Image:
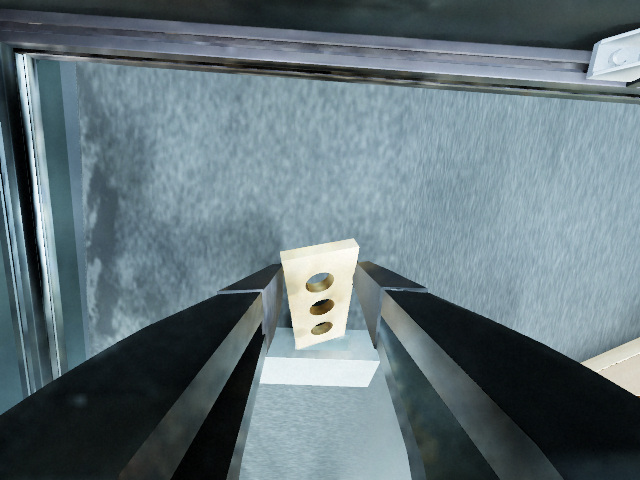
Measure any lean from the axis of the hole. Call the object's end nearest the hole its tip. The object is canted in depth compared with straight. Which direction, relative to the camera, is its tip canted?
Toward the camera

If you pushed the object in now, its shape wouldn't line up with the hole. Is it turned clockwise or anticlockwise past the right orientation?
It's turned anticlockwise past it.

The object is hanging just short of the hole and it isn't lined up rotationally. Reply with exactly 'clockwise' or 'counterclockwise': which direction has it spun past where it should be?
counterclockwise

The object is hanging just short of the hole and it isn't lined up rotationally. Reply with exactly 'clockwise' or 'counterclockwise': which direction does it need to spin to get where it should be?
clockwise

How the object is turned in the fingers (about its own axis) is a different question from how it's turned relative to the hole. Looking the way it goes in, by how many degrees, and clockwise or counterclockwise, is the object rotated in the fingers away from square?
It's rotated 17° counterclockwise away from square.

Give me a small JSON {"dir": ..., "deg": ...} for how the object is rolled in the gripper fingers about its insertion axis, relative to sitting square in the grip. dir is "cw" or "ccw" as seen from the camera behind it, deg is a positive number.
{"dir": "ccw", "deg": 17}

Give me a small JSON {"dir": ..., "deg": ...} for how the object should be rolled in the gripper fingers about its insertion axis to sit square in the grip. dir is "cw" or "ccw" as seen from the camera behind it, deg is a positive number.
{"dir": "cw", "deg": 17}

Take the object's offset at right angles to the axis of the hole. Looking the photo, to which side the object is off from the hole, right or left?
Left

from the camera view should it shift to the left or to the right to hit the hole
to the right
